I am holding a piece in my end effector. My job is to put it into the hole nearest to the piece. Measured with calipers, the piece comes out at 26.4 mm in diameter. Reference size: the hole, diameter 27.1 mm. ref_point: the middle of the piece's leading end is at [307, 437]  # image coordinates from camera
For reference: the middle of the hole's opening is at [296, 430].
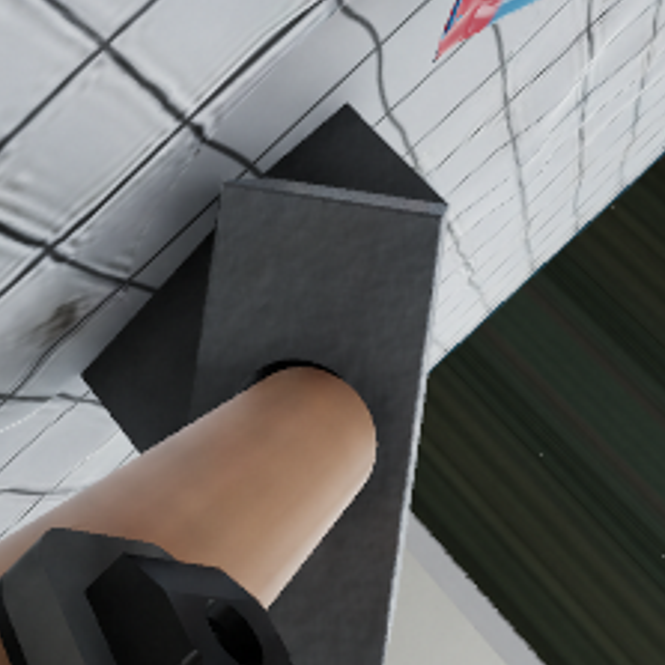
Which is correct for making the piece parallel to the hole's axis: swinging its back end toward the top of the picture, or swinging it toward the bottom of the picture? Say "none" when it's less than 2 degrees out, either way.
none
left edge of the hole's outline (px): [228, 426]
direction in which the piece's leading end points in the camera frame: [0.34, 0.07, 0.94]
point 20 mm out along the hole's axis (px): [280, 454]
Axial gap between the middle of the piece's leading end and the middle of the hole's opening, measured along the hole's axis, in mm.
Unclear when looking along the axis: roughly 0 to 9 mm. A side view would settle it.
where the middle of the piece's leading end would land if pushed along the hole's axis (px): [310, 431]
